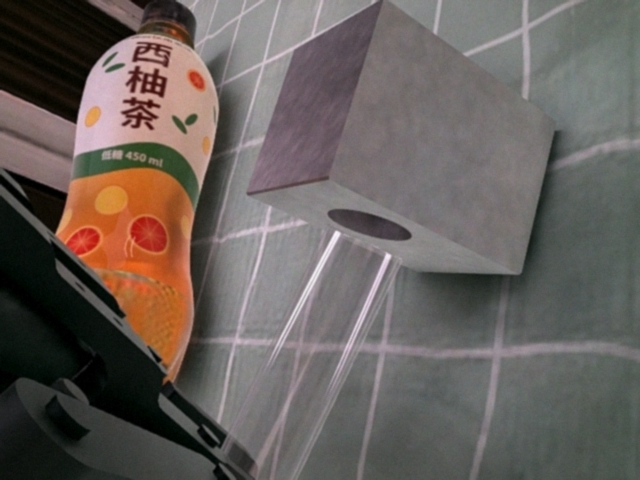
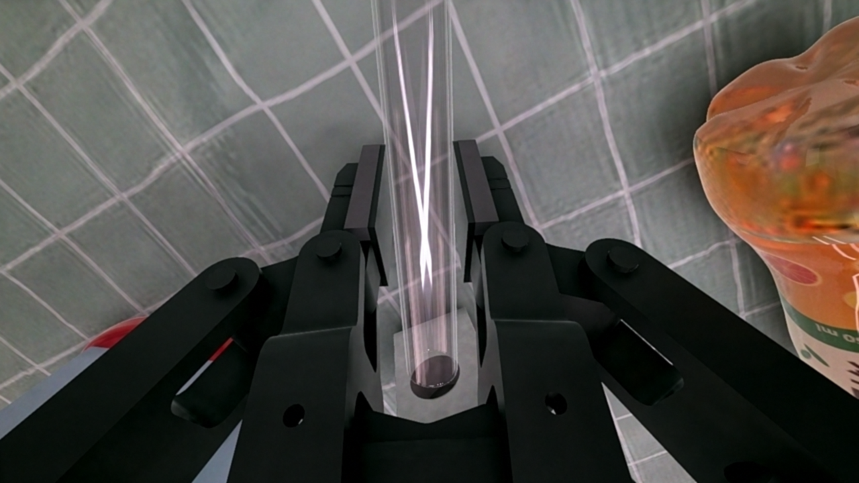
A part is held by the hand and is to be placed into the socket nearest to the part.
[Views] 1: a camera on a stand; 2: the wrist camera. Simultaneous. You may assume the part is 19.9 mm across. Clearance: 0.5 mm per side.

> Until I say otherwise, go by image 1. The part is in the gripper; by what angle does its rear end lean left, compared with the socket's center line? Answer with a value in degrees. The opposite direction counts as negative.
9.4
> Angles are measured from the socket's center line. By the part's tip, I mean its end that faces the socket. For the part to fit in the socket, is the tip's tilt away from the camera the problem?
No
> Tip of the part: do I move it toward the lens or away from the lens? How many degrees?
Away from the lens, 14.2°
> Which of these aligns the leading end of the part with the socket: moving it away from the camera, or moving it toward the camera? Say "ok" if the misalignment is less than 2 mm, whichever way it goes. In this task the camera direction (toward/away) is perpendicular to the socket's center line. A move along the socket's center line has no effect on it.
ok
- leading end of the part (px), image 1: (365, 241)
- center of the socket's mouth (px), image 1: (369, 225)
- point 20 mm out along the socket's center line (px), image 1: (346, 305)
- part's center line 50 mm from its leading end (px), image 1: (276, 427)
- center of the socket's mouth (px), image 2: (434, 375)
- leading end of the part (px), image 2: (432, 367)
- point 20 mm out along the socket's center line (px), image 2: (417, 338)
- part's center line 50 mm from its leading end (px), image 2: (425, 251)
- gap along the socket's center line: 0.39 cm
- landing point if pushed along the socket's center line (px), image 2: (435, 374)
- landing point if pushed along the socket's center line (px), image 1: (369, 226)
